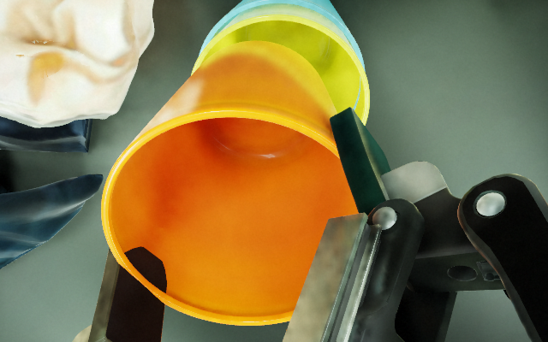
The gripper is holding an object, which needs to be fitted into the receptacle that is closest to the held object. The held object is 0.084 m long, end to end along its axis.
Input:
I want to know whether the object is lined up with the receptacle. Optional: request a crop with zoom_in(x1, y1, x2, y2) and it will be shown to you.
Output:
zoom_in(90, 0, 420, 330)
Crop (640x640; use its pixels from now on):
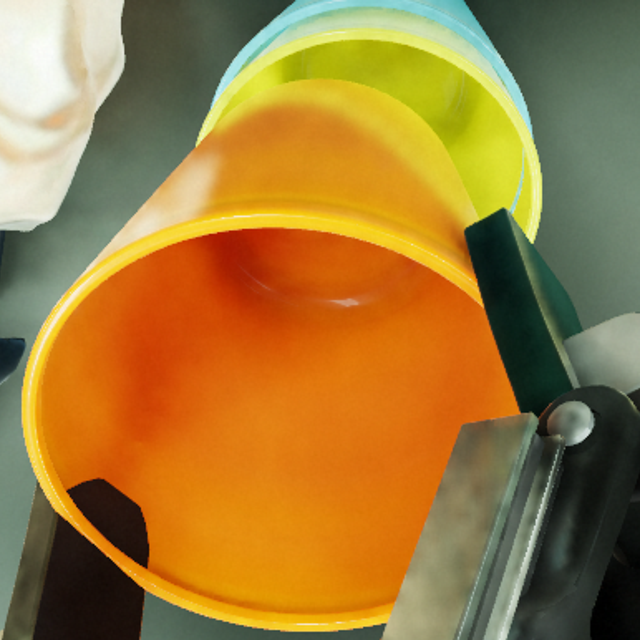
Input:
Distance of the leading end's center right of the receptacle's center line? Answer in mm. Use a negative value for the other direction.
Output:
-8.2
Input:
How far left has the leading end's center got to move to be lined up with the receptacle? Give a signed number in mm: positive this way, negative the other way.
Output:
-8.2
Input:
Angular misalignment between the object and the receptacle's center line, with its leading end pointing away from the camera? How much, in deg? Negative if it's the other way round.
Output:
+1
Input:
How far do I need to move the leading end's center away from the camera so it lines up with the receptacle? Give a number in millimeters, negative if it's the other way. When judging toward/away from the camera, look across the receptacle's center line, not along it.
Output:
+2.4
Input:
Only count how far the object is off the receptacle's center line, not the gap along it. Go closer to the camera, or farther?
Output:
Farther.
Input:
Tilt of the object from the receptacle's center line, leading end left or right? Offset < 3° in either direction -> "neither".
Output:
neither
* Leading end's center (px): [327, 200]
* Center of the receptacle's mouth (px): [364, 204]
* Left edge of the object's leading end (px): [206, 180]
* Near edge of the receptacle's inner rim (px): [393, 41]
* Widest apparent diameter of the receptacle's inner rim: 333 px
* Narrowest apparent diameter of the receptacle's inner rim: 300 px
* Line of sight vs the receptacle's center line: 27°
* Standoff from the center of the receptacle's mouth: 5.7 mm
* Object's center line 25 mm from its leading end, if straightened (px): [315, 257]
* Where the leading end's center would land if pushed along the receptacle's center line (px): [329, 188]
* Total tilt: 1°
